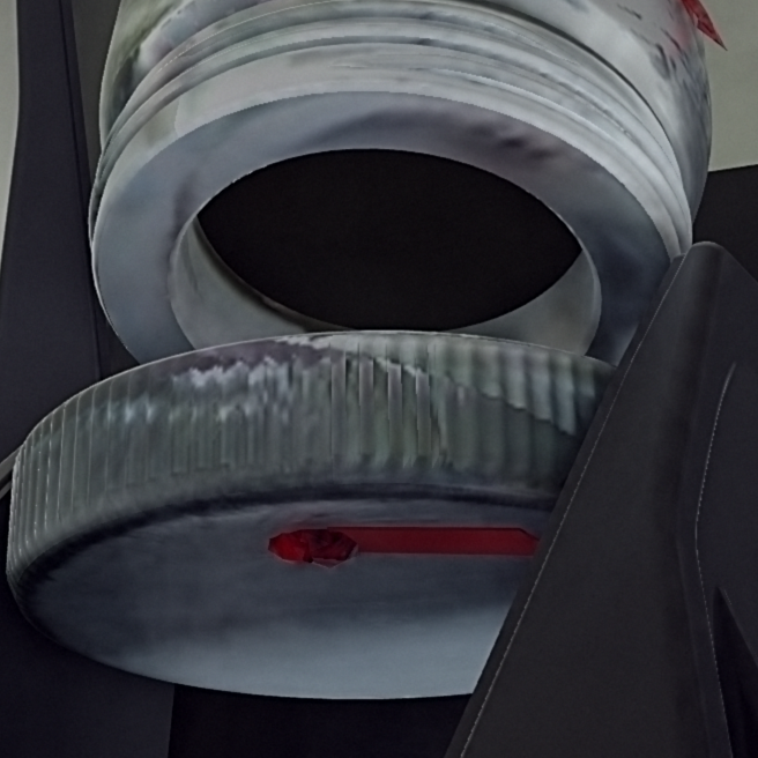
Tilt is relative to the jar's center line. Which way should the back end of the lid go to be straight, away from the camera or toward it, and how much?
Toward the camera, 13 degrees.
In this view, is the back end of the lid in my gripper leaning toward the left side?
No
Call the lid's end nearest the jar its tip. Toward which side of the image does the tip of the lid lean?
Left
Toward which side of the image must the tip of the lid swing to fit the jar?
Right
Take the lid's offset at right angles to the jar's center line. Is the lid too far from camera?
Yes
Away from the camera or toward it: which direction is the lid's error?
Away from the camera.
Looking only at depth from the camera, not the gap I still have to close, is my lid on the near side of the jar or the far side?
It's on the far side.
